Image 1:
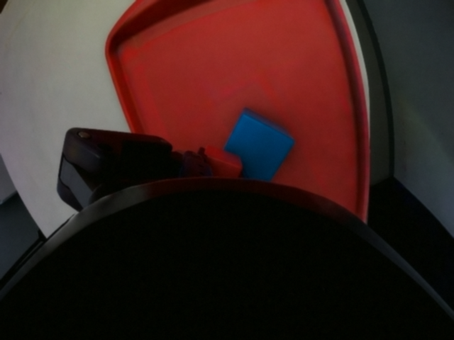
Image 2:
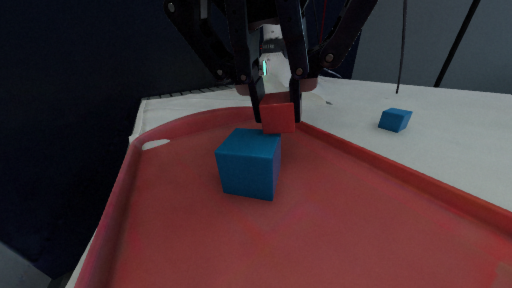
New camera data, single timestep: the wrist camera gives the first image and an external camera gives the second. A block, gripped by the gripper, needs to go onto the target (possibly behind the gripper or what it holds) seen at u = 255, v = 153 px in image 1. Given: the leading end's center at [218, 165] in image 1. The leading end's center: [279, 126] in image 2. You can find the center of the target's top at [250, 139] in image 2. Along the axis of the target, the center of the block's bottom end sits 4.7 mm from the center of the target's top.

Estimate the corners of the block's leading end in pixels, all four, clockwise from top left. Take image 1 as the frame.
[207, 144], [240, 155], [228, 185], [196, 175]

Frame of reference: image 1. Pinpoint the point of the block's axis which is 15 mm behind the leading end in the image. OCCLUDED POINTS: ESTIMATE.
[217, 171]

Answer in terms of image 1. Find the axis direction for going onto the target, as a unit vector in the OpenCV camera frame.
[0.11, -0.41, 0.90]

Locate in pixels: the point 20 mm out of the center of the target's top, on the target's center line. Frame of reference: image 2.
[248, 119]

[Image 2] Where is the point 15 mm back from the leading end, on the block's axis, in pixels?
[278, 112]

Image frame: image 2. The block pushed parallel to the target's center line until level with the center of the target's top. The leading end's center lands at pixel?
[279, 130]

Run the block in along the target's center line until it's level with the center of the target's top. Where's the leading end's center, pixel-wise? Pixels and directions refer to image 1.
[218, 163]

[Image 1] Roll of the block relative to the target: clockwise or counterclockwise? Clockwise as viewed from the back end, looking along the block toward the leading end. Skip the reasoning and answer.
counterclockwise

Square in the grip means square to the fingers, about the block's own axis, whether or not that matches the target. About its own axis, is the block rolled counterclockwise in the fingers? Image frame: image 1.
yes

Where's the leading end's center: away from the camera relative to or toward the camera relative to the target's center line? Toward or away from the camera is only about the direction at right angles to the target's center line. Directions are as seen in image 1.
away

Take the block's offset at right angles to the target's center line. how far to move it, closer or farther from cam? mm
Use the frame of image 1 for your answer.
closer, 16 mm

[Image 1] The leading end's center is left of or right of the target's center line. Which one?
left

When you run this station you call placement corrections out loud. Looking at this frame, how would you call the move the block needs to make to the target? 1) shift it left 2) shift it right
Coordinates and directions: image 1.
2

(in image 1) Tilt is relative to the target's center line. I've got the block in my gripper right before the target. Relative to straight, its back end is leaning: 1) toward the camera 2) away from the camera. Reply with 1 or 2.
1

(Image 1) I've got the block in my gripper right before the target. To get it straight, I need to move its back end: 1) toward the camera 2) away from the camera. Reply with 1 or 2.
2

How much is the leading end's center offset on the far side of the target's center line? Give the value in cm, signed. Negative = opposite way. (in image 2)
1.7
